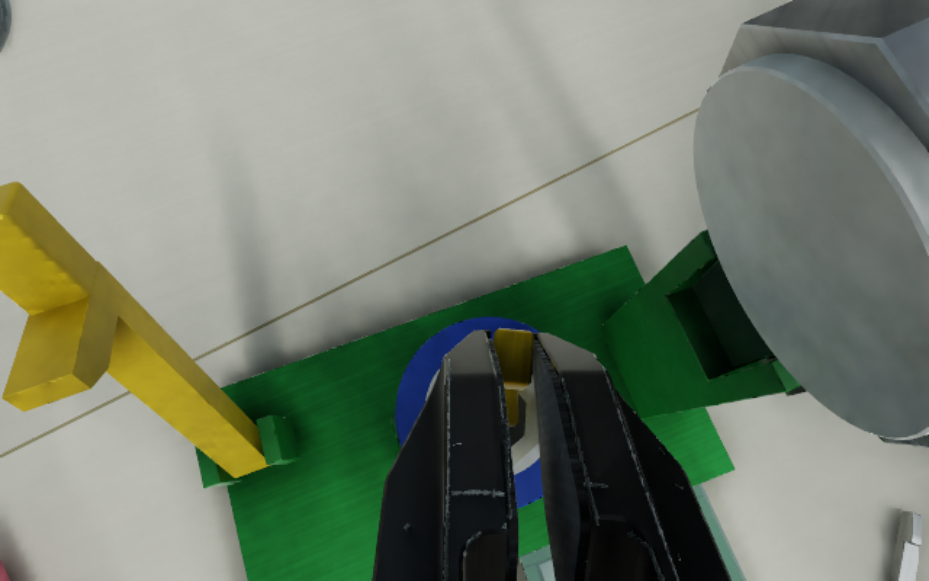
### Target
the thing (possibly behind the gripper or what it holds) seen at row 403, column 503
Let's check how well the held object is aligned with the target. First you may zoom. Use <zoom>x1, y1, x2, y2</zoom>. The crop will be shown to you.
<zoom>430, 310, 580, 460</zoom>
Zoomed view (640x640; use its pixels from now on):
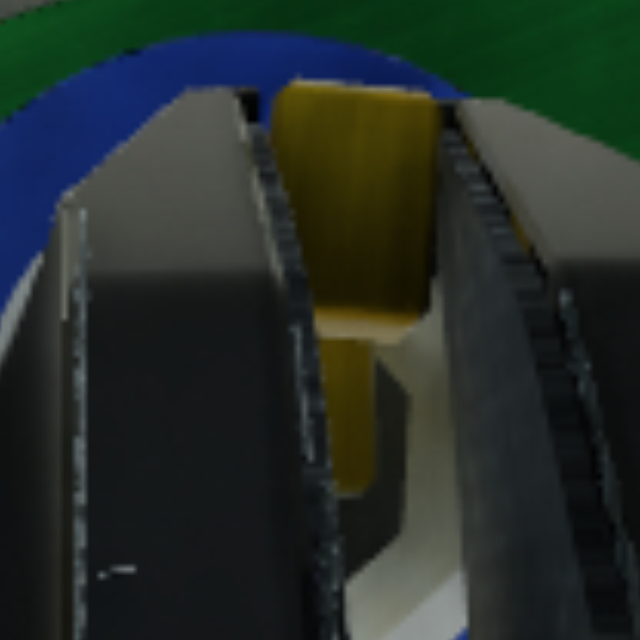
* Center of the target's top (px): (312, 399)
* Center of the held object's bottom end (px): (340, 226)
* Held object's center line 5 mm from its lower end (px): (348, 208)
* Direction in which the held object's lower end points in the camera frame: [0.01, 0.30, 0.95]
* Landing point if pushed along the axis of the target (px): (302, 308)

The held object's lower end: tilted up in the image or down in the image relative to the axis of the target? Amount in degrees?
0°

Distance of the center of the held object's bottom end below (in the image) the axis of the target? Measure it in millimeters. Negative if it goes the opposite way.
-5.6

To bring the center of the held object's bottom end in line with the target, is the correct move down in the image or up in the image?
Down

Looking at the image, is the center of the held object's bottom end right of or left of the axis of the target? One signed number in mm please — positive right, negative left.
-0.5

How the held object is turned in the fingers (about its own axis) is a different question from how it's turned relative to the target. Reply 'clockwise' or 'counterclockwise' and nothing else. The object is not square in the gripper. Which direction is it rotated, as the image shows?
clockwise

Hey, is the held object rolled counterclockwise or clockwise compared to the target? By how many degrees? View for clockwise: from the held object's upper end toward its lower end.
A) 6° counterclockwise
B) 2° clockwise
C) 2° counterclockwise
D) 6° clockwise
D

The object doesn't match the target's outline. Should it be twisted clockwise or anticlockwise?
anticlockwise
